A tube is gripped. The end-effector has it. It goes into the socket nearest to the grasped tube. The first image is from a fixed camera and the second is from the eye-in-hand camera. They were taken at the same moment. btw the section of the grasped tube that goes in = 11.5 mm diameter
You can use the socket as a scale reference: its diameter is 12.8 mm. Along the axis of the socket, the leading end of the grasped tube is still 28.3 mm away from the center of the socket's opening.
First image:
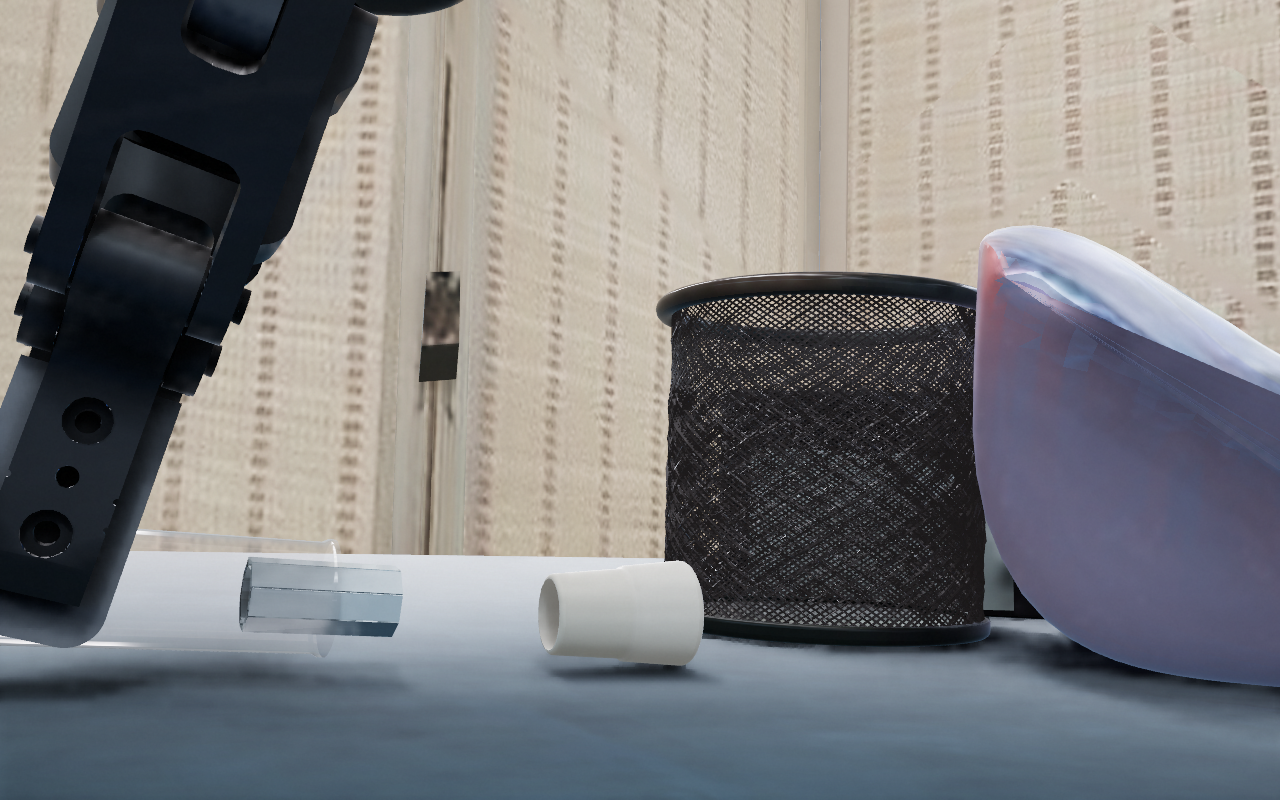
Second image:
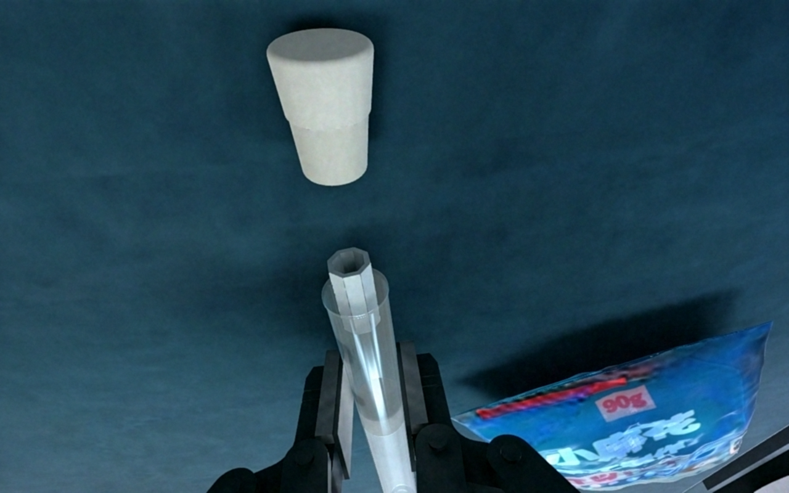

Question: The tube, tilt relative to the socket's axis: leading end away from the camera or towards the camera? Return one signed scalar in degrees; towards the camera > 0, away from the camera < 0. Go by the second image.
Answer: -4
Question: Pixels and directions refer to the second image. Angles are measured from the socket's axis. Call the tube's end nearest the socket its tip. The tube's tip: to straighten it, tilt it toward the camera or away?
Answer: Toward, by 4°.
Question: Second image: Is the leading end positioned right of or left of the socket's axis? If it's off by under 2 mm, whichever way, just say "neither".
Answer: neither
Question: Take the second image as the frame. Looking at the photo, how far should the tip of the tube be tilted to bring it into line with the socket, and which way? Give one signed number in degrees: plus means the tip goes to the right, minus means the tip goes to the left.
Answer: 4°
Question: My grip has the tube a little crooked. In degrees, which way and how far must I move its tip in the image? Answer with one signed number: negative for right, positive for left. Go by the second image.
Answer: -4°
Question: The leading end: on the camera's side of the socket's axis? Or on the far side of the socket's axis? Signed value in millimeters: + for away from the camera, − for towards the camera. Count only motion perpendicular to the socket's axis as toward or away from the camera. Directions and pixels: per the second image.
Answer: -2.6
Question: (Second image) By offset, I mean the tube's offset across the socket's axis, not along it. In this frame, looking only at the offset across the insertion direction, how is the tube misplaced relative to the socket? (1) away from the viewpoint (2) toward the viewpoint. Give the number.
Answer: 2
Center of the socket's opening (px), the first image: (548, 614)
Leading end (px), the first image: (393, 601)
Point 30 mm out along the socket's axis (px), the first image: (382, 615)
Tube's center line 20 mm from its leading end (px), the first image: (273, 595)
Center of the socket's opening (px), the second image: (335, 168)
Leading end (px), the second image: (348, 261)
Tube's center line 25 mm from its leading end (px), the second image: (361, 320)
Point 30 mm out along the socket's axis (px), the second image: (346, 259)
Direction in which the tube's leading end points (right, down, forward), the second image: [-0.09, -0.75, -0.65]
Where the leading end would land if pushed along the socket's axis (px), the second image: (338, 174)
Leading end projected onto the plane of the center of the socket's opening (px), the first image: (550, 600)
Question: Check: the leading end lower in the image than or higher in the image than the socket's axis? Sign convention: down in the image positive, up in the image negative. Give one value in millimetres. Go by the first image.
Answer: -2.5
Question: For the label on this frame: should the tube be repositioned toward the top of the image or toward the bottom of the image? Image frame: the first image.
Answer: Bottom
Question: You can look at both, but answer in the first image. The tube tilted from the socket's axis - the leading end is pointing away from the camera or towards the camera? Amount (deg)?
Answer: 5° away
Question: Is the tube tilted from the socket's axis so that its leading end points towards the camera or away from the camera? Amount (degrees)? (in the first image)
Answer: 5° away
